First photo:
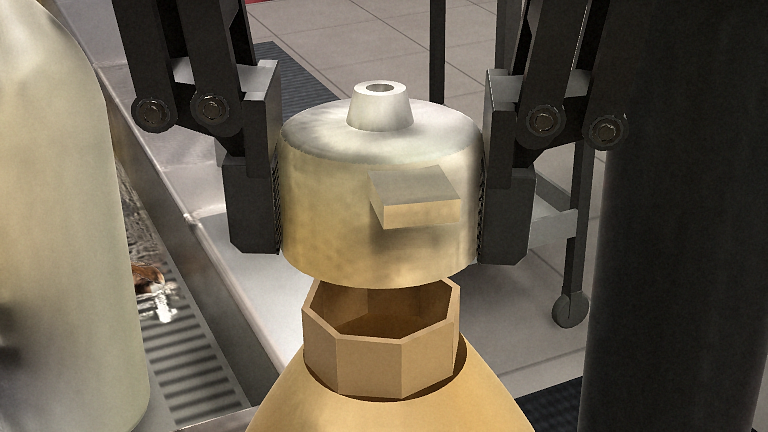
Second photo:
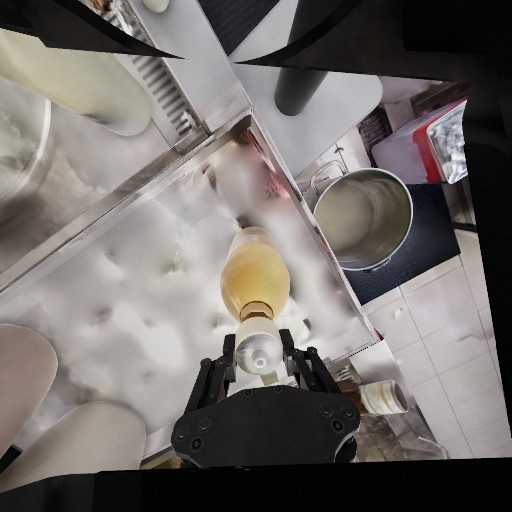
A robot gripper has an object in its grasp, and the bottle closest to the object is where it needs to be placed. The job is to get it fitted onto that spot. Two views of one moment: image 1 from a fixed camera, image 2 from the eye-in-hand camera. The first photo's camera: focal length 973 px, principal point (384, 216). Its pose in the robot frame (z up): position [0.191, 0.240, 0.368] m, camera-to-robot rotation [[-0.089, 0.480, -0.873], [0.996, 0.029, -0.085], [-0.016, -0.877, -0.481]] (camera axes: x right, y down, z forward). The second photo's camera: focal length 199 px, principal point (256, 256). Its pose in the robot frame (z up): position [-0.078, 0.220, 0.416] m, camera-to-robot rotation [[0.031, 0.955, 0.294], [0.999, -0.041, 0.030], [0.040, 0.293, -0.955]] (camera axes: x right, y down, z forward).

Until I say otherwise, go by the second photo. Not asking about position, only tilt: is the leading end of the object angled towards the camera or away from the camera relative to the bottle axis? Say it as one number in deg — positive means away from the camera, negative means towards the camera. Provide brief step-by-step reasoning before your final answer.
If it were straight, the object would be seen about 39° from end-on
It's seen about 34° from end-on
Its rear end leans 39 - 34 = 5° towards the camera, so its leading end points away from the camera
=> 5

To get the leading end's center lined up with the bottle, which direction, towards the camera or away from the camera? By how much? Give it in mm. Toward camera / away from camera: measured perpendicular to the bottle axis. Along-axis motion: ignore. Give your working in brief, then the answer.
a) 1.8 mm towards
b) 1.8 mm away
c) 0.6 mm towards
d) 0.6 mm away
The second photo: leading end at (257, 335), bottle at (256, 324)
The first photo: leading end at (380, 246), bottle at (382, 297)
Let g be the gap along the axis, d the offset away from the second photo's camera, and s the offset to the right in the second photo
s ≈ 0.0 mm
In the second photo it looks 8.9 mm out along the axis: 0.59 g + 0.81 d = 8.9
In the first photo it looks 9.4 mm out along the axis: 0.83 g - 0.55 d - 0.04 s = 9.4
Solving: g = 12.5 mm, d = 1.8 mm
=> a

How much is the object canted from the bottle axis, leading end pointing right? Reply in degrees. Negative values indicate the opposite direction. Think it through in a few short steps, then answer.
Leading end at (257, 335)
30 mm back along its center line: (259, 361)
If it were straight, that would be at (259, 364)
The difference has a component of 0.4 px right
At about 1.43 px/mm, that's 0.4 / 1.43 = 0.3 mm
Its rear end leans asin(0.3 / 30) = 1° that way, so its leading end points left
=> -1
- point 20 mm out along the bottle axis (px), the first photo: (380, 206)
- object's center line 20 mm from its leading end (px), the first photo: (379, 145)
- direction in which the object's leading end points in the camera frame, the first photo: [0.00, 0.91, 0.40]
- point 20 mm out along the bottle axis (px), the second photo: (257, 340)
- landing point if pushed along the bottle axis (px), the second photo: (256, 326)
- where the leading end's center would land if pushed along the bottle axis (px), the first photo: (381, 302)

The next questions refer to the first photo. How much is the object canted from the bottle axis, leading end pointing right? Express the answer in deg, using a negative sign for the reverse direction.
-1
